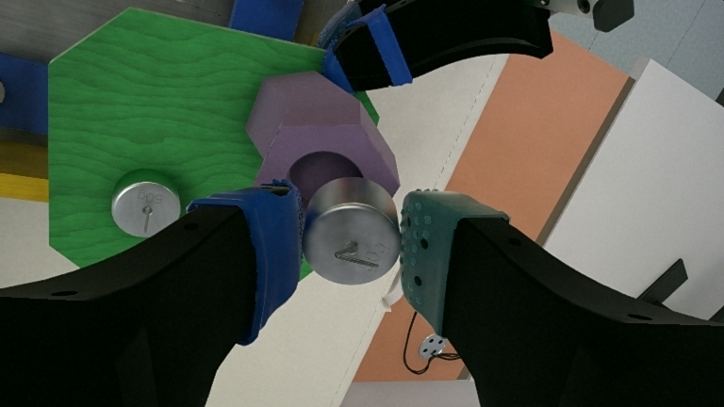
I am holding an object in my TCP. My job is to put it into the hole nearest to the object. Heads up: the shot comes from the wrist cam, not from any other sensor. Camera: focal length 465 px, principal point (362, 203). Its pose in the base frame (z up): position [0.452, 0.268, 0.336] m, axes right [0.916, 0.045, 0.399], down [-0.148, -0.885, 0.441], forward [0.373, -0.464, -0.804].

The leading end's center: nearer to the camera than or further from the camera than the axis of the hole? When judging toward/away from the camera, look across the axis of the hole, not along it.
nearer
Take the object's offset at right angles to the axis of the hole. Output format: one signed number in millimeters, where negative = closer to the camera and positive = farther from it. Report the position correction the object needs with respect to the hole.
2.7
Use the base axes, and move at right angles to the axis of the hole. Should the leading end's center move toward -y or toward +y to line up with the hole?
-y
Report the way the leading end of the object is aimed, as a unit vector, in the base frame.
[0.38, 0.03, -0.92]
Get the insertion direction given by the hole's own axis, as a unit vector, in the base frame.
[0.39, 0.00, -0.92]
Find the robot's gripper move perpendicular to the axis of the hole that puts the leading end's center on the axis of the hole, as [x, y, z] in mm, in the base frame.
[-7.9, -2.2, -3.3]
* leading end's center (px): (351, 216)
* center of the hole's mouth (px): (325, 188)
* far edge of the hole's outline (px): (322, 223)
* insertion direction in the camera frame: [-0.01, -0.46, 0.89]
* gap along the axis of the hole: 21.1 mm
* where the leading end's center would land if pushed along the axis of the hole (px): (352, 183)
